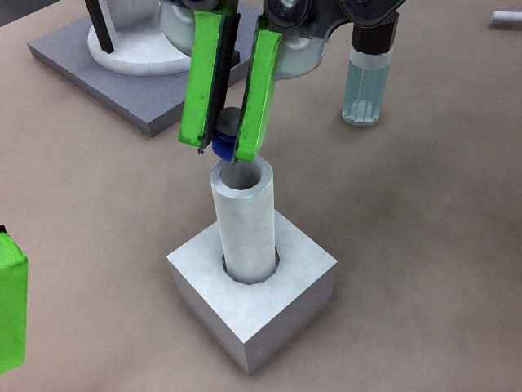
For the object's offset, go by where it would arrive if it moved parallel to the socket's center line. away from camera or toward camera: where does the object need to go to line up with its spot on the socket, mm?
toward camera, 8.7 mm

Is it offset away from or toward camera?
Away

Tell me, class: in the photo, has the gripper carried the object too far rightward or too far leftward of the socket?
It has carried it too far leftward.

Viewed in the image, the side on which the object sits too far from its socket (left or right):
Left

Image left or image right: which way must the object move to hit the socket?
Image right

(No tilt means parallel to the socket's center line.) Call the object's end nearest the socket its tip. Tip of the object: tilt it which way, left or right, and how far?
10.8° to the right

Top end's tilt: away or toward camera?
away

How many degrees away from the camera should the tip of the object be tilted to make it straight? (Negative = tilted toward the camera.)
5.9°

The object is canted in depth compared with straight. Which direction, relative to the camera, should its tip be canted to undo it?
Away from the camera
